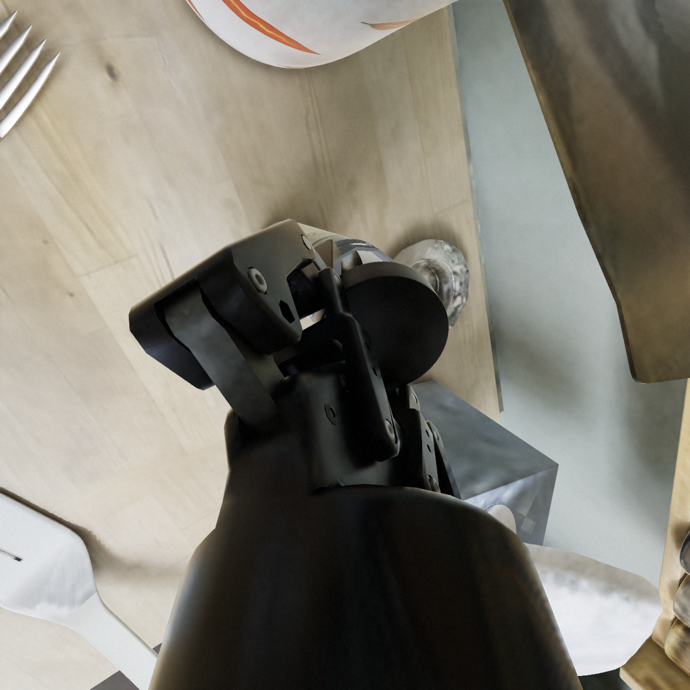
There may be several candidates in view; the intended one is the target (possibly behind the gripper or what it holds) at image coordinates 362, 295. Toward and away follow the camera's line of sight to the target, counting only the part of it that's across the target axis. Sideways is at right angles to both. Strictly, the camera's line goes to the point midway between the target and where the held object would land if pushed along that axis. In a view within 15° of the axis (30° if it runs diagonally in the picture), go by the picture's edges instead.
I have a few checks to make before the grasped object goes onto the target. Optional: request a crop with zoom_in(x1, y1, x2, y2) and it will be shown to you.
zoom_in(230, 170, 530, 470)
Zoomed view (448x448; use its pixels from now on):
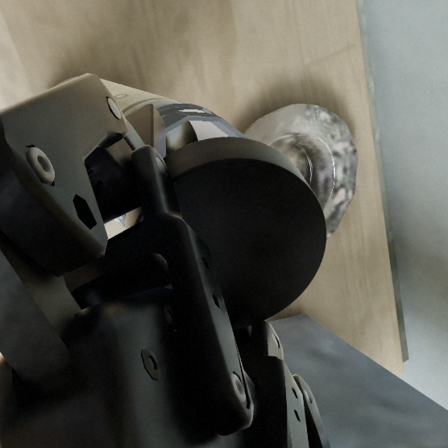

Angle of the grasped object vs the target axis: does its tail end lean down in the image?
Yes

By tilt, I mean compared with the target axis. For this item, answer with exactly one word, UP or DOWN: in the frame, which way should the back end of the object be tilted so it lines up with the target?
UP

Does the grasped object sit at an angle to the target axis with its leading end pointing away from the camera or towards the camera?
Away

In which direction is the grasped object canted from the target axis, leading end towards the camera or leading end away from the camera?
Away

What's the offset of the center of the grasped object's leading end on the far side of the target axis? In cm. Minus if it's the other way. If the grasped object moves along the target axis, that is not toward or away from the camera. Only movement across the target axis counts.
-0.59

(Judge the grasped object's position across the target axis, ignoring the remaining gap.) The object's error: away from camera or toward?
Toward the camera.
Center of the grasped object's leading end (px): (218, 225)
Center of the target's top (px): (197, 187)
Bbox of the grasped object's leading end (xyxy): [124, 135, 311, 302]
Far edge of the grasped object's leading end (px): (287, 268)
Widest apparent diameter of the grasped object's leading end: 190 px
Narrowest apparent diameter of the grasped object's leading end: 162 px
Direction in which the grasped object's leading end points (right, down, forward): [-0.11, -0.54, 0.83]

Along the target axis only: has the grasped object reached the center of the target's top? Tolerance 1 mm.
No
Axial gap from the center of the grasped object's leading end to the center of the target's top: 2.84 cm
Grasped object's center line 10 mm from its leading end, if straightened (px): (238, 237)
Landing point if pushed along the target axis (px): (172, 198)
